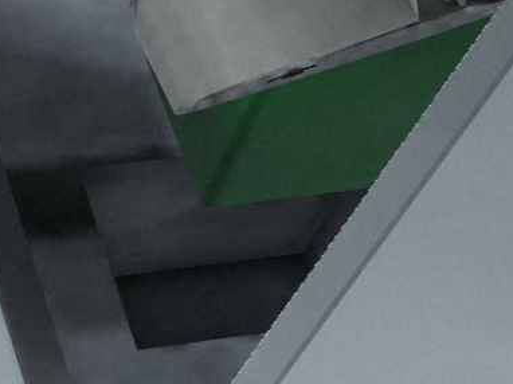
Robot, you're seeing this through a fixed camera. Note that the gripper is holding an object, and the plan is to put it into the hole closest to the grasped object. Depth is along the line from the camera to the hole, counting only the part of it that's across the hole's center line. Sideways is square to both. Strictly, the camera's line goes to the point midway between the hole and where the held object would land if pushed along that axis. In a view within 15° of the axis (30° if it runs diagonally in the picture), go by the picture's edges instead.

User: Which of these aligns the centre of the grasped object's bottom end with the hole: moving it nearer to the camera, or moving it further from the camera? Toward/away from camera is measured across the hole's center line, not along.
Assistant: Nearer

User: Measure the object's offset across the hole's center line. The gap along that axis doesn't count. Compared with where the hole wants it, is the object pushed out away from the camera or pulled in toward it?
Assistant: Pushed out

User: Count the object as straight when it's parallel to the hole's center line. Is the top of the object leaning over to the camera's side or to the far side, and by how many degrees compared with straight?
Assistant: To the far side, 3 degrees.

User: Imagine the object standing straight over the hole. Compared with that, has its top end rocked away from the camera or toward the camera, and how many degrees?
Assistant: Away from the camera, 3 degrees.

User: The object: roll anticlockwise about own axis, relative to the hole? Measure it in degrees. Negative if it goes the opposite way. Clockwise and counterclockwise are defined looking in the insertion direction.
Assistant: 1

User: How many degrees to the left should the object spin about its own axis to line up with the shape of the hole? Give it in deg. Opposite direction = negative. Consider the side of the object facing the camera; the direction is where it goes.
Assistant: 1

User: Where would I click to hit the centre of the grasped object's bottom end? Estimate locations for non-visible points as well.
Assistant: (308, 118)

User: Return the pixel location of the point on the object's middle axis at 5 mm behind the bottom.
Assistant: (323, 89)

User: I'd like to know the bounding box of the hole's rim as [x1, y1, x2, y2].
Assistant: [76, 132, 432, 351]

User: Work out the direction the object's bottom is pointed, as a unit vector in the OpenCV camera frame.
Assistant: [-0.32, 0.55, 0.77]

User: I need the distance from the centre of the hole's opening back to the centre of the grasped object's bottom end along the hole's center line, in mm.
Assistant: 15.3

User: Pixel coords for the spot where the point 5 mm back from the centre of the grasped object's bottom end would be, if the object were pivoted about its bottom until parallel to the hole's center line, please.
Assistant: (322, 92)

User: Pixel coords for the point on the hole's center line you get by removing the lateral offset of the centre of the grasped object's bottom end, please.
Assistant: (298, 160)
